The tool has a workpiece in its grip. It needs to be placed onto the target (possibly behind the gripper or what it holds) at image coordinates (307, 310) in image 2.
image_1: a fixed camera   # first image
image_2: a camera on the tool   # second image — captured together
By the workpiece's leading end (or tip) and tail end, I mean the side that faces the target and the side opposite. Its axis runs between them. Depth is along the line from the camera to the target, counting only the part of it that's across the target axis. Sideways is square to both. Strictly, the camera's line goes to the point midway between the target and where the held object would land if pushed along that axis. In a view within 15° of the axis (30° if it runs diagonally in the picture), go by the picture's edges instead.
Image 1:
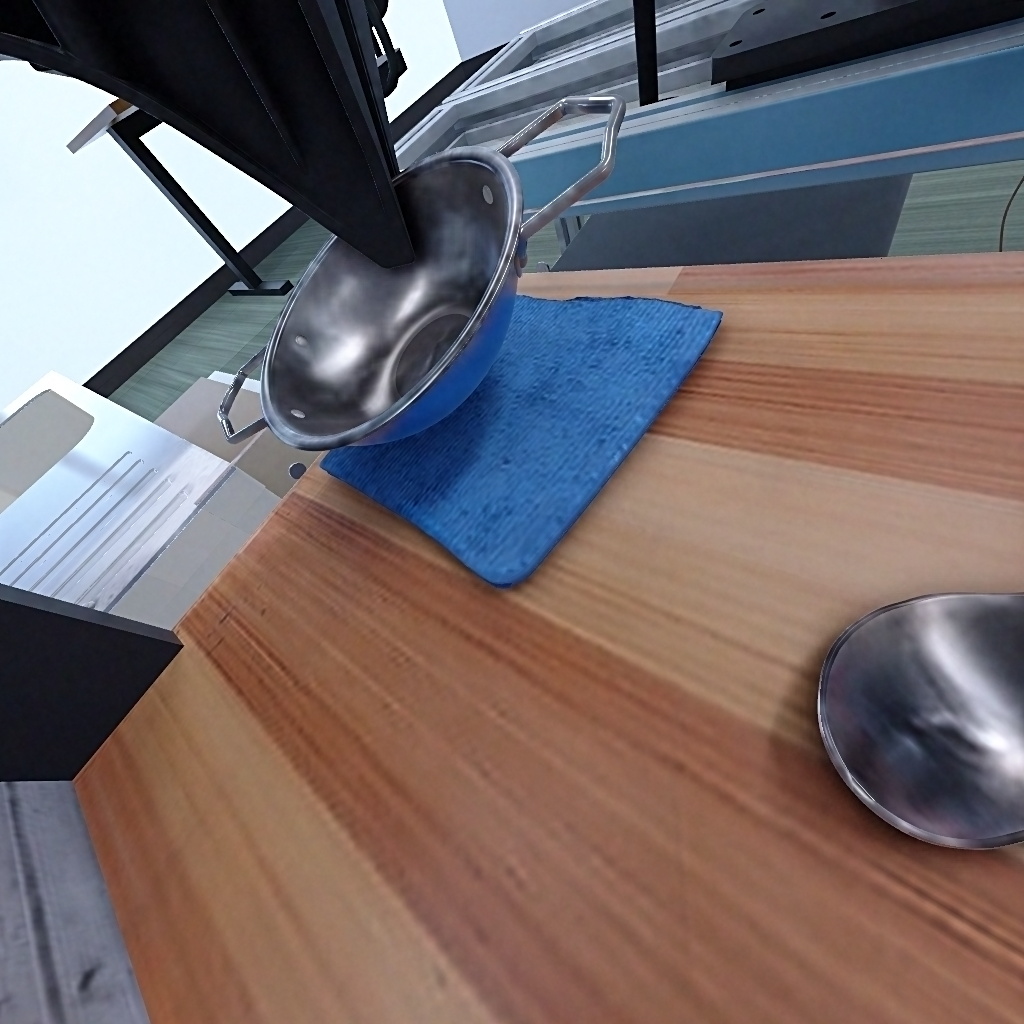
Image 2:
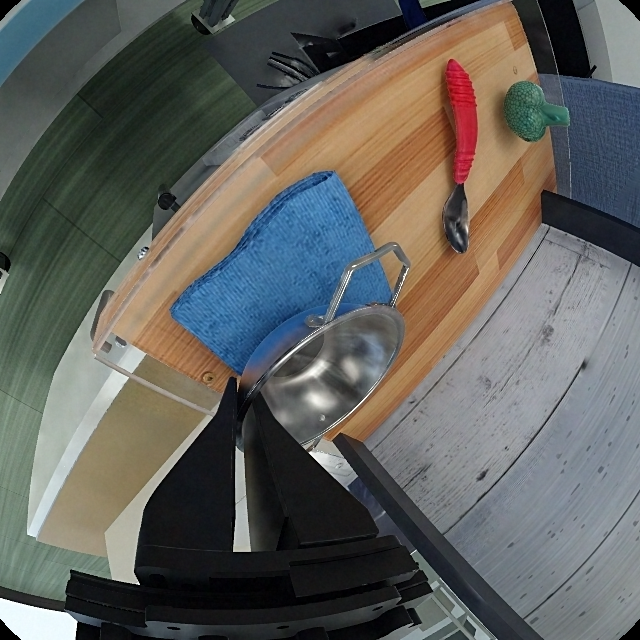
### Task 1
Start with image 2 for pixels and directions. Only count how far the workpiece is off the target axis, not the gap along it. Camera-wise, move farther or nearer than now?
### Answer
Nearer

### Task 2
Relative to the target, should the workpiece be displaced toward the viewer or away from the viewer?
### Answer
Toward the viewer

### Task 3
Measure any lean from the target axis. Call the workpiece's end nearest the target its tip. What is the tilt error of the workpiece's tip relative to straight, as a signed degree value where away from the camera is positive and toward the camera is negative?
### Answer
-14°

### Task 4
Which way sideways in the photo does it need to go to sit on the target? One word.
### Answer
right

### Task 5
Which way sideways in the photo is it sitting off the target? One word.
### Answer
left
